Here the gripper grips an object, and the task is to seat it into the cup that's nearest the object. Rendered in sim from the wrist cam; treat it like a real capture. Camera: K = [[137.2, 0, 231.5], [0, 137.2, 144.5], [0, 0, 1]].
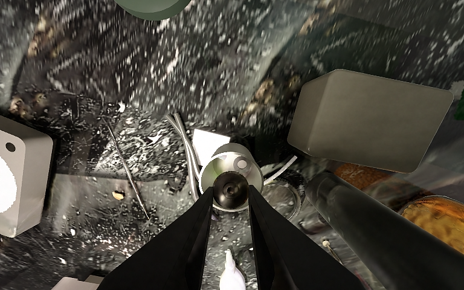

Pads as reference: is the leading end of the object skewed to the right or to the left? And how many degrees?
Unclear from this view: probably between 15° left and 14° right. A closer look or another angle would help.
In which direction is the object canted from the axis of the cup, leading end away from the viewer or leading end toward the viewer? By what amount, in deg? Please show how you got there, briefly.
If it were straight, the object would be seen about 30° from end-on
It's seen about 11° from end-on
Its rear end leans 30 - 11 = 19° toward the viewer, so its leading end points away from the viewer
So: away, 19°
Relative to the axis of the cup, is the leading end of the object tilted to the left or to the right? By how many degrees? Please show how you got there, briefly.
Leading end at (230, 188)
10 mm back along its center line: (230, 191)
If it were straight, that would be at (230, 195)
The difference has a component of 0.1 px to the right
At about 1.27 px/mm, that's 0.1 / 1.27 = 0.1 mm
Its rear end leans asin(0.1 / 10) = 1° that way, so its leading end points to the left
So: left, 1°
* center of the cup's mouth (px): (231, 183)
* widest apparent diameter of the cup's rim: 61 px
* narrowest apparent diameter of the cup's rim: 55 px
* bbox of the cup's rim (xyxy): [201, 154, 261, 209]
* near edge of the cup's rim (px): (232, 154)
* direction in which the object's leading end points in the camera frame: [0.00, 0.12, 0.99]
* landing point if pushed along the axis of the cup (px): (231, 183)
